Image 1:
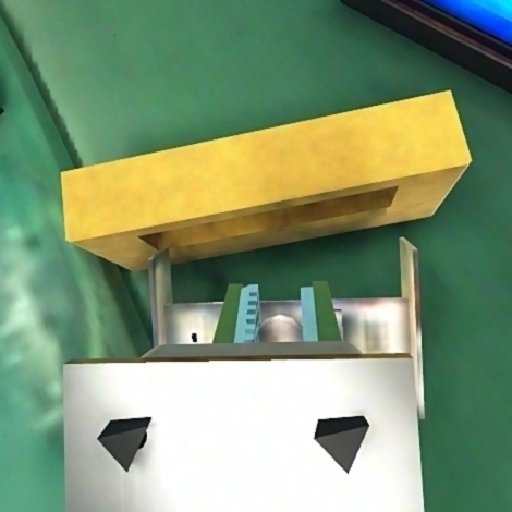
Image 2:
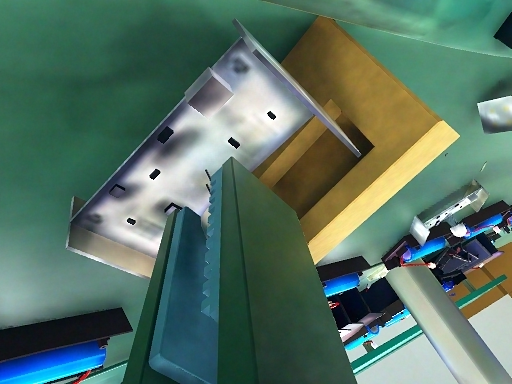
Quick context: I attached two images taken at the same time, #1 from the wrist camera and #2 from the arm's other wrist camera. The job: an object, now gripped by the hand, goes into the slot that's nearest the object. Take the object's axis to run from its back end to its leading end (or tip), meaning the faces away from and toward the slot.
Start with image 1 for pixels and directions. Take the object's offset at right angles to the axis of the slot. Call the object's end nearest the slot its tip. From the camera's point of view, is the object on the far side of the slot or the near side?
The near side

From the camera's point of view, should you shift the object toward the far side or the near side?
The far side

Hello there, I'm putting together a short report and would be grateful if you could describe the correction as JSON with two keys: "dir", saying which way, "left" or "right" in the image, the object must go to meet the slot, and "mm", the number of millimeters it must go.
{"dir": "left", "mm": 2}

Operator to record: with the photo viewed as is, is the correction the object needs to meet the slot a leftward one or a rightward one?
Leftward

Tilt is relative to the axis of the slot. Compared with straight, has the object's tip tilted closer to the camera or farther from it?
Closer to the camera.

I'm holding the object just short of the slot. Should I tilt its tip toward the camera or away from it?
Away from the camera.

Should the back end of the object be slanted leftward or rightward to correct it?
It should be slanted rightward.

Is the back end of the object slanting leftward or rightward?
It slants leftward.
